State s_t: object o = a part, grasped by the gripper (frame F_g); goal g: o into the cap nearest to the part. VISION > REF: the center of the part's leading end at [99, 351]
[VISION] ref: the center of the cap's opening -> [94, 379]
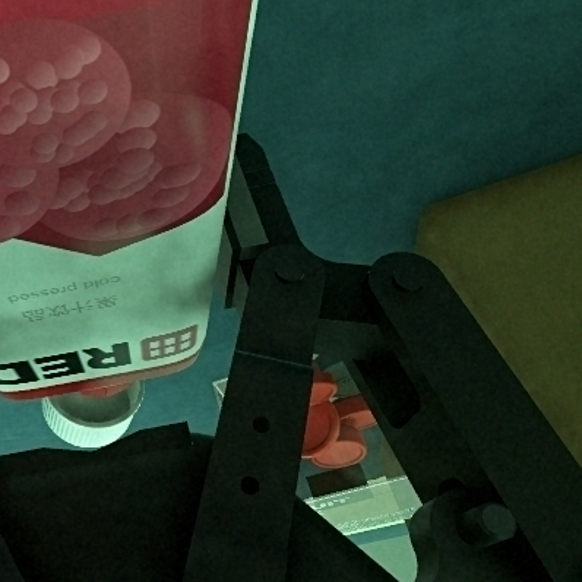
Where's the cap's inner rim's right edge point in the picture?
[139, 392]

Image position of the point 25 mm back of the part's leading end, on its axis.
[91, 323]

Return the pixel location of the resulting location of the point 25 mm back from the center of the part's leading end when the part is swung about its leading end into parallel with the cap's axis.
[110, 312]

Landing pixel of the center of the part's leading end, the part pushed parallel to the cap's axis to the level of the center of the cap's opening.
[93, 375]

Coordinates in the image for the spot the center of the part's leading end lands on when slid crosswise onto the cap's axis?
[100, 355]

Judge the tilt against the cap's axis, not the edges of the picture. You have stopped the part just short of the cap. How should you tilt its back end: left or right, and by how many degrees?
Right, 11.1°

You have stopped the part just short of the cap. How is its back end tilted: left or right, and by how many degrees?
Left, 11.1°

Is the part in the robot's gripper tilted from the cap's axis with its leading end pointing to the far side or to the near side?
Far side

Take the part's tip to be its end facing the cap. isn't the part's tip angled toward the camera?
no

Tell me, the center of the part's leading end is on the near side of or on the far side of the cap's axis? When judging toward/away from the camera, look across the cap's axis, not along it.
Far side

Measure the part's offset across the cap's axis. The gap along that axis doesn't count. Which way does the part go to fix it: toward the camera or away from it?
Toward the camera, 1 mm.
